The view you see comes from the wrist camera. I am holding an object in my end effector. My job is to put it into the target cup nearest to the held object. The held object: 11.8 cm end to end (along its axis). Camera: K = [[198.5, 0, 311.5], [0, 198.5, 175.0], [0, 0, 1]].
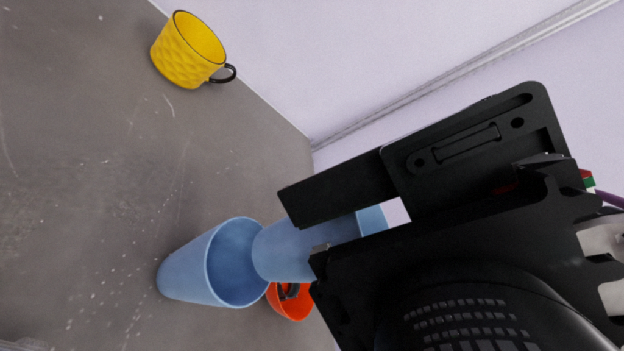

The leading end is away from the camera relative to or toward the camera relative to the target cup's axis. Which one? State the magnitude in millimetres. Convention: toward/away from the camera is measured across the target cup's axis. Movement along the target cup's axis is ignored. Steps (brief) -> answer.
Leading end at [271, 253], target cup at [245, 257]
Gap along the axis ≈ 15.3 mm
Pushed straight in, it lands at [261, 255]
Its miss has a component of 16.4 px away from the camera
Scale that way ≈ 0.74 px/mm
Offset = 16.4 / 0.74 = 22.2 mm
Answer: 22.2 mm away
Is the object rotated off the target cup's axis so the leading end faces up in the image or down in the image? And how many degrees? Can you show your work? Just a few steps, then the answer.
Leading end at [271, 253]
50 mm back along its center line: [309, 243]
If it were straight, that would be at [309, 244]
The difference has a component of 0.8 px up in the image
At about 1.1 px/mm, that's 0.8 / 1.1 = 0.7 mm
Its tail end leans asin(0.7 / 50) = 1° that way, so its leading end points down in the image
Answer: 1° down
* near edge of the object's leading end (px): [251, 257]
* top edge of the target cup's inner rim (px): [241, 218]
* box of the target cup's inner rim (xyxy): [206, 218, 273, 304]
